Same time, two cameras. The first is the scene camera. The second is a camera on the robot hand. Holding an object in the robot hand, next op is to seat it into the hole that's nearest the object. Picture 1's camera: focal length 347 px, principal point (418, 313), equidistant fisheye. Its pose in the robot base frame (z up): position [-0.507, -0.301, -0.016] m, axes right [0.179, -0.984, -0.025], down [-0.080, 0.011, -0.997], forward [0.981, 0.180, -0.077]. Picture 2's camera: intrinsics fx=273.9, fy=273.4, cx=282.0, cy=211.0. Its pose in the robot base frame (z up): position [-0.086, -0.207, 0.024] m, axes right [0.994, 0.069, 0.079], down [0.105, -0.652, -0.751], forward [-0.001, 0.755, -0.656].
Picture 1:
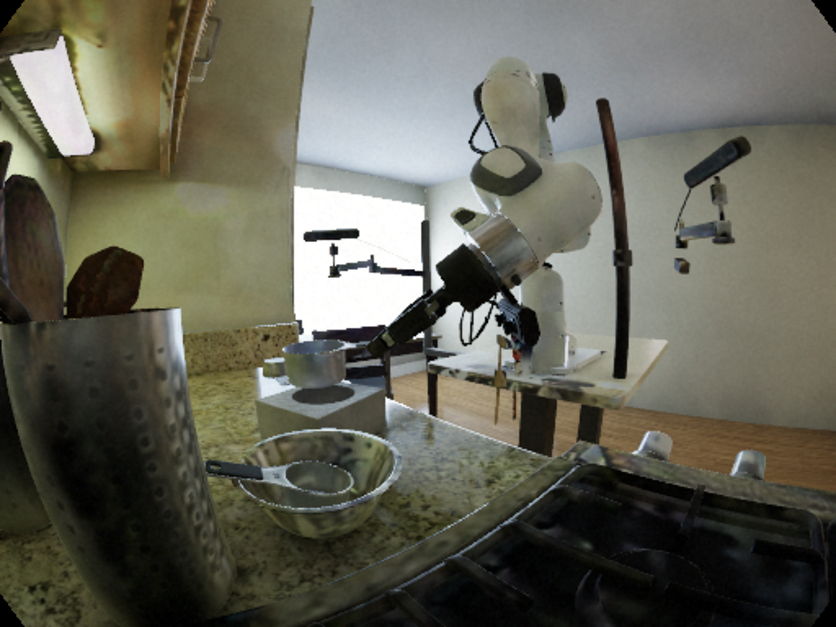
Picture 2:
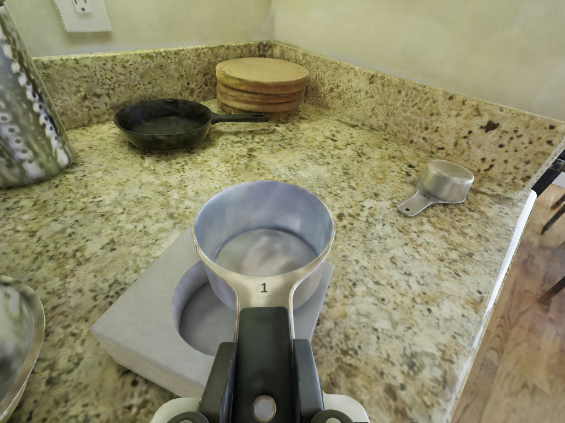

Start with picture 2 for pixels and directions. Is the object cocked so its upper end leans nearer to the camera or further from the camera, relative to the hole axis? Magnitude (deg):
Further, 1 deg
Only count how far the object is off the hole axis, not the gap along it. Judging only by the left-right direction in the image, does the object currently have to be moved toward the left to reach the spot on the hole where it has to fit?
Yes
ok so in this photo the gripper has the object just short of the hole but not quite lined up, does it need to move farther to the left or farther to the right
farther to the left
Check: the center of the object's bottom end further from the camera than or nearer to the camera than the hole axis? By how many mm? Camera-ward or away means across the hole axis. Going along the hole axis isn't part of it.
Further, 14.1 mm
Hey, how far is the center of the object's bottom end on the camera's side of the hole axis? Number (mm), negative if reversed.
-14.1
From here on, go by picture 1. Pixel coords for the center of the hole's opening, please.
(323, 394)
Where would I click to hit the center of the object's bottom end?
(317, 379)
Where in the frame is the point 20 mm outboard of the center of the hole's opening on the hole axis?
(322, 379)
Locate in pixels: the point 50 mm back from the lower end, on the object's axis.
(313, 343)
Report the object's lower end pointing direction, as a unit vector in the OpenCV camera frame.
[0.04, 0.99, 0.13]
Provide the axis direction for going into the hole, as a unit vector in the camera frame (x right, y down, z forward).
[0.03, 1.00, 0.08]
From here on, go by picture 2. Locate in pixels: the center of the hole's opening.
(234, 294)
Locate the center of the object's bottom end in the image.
(265, 266)
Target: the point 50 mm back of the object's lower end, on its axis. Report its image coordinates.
(264, 214)
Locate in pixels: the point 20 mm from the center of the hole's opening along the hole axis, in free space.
(233, 278)
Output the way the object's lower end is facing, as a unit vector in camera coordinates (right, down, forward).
[-0.02, 0.76, 0.65]
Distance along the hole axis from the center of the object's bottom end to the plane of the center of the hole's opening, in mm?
13.6 mm
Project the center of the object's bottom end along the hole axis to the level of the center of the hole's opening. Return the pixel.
(265, 277)
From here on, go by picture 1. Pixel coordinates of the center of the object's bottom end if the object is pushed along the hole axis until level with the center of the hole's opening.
(318, 388)
